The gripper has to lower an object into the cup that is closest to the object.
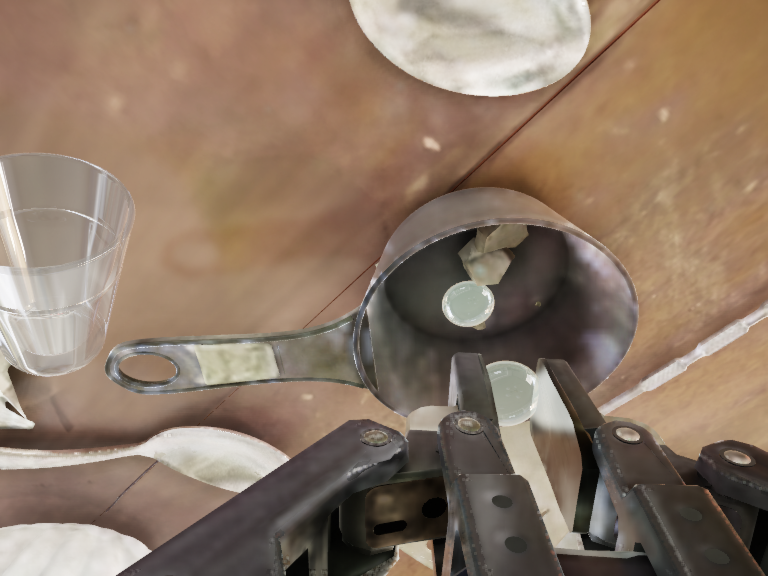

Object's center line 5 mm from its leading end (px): (505, 397)
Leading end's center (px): (503, 386)
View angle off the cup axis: 41°

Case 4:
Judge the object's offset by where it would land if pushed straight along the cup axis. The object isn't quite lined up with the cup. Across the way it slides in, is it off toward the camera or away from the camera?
toward

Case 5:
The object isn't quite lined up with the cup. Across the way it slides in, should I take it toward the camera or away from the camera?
away
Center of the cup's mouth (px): (495, 339)
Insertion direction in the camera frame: [-0.03, -0.57, 0.82]
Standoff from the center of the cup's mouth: 31 mm
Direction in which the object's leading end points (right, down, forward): [0.04, -0.44, 0.90]
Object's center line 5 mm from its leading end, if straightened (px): (506, 399)
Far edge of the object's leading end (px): (510, 412)
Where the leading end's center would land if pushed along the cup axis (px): (485, 315)
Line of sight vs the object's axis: 36°

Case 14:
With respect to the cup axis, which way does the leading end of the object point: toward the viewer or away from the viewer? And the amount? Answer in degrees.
Away, 10°

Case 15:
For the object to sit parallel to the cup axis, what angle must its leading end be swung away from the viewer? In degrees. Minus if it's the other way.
-10
